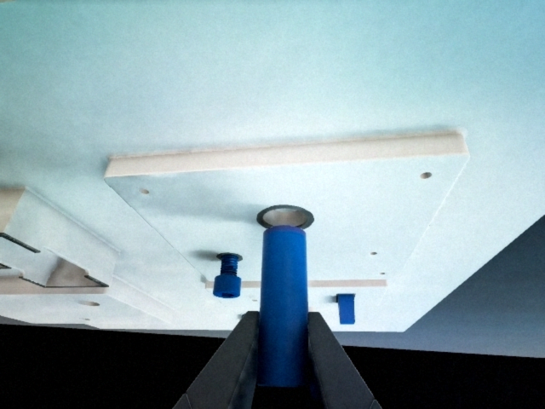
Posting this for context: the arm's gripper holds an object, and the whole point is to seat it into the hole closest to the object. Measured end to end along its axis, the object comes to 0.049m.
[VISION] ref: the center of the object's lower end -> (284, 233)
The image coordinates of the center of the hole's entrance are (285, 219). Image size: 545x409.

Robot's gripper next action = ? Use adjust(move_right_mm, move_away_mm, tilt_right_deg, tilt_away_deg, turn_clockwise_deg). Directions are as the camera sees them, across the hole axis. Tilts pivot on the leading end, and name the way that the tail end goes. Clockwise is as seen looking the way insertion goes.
adjust(0.1, 0.2, 0, -2, 0)
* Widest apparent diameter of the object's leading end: 43 px
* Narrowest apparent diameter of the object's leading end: 17 px
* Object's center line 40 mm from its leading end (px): (283, 351)
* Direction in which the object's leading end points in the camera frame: [0.03, -0.88, 0.48]
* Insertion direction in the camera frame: [0.03, -0.86, 0.51]
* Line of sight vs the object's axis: 66 deg
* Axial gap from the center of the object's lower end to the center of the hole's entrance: 6.0 mm
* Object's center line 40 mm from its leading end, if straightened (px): (282, 351)
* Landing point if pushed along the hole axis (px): (284, 219)
